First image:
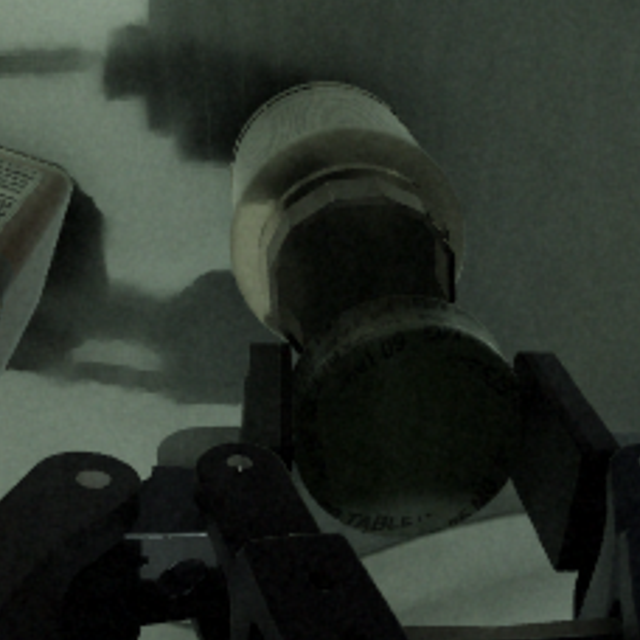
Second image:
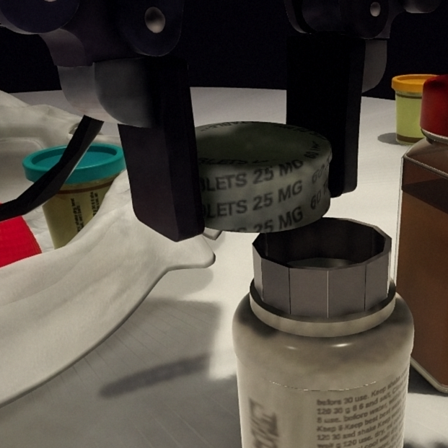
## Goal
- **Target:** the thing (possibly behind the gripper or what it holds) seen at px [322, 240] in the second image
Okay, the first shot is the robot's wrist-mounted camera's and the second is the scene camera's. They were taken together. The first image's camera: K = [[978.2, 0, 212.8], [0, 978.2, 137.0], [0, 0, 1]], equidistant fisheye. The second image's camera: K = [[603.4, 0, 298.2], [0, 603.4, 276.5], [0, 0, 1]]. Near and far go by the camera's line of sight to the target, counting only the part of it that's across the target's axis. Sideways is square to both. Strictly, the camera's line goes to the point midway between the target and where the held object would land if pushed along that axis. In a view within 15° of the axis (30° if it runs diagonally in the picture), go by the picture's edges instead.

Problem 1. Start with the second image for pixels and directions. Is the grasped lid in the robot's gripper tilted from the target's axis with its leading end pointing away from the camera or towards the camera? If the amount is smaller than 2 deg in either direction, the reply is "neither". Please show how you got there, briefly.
If it were straight, the grasped lid would be seen about 71° from end-on
It's seen about 68° from end-on
Its back end leans 71 - 68 = 3° towards the camera, so its leading end points away from the camera
Answer: away
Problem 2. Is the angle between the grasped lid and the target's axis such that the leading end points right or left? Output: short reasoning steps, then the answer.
Leading end at [251, 200]
10 mm back along its center line: [251, 161]
If it were straight, that would be at [249, 160]
The difference has a component of 2.0 px right
At about 4.13 px/mm, that's 2.0 / 4.13 = 0.5 mm
Its back end leans asin(0.5 / 10) = 3° that way, so its leading end points left
Answer: left
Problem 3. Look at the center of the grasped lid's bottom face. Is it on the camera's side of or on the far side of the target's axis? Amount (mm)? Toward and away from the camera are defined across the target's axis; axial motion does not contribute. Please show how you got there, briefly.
The second image: leading end at [251, 200], target at [322, 240]
The first image: leading end at [399, 401], target at [363, 287]
Let g be the gap along the axis, d the offset away from the second image's camera, and s the offset to the right in the second image
s ≈ -17.0 mm
In the second image it looks 10.0 mm out along the axis: 0.92 g + 0.39 d + 0.03 s = 10.0
In the first image it looks -0.5 mm across the axis (right is positive): -0.88 d - 0.48 s = -0.5
Solving: g = 7.3 mm, d = 9.8 mm
Answer: far side, 9.8 mm
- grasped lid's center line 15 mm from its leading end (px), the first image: [412, 439]
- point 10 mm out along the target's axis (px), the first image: [371, 309]
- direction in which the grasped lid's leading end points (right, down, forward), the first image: [0.03, -0.15, 0.99]
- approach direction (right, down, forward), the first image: [0.02, -0.21, 0.98]
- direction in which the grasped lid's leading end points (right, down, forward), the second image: [-0.03, 0.88, 0.48]
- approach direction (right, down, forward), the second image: [0.02, 0.89, 0.45]
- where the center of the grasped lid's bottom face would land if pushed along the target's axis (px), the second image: [253, 226]
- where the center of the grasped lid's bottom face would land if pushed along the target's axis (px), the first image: [393, 383]
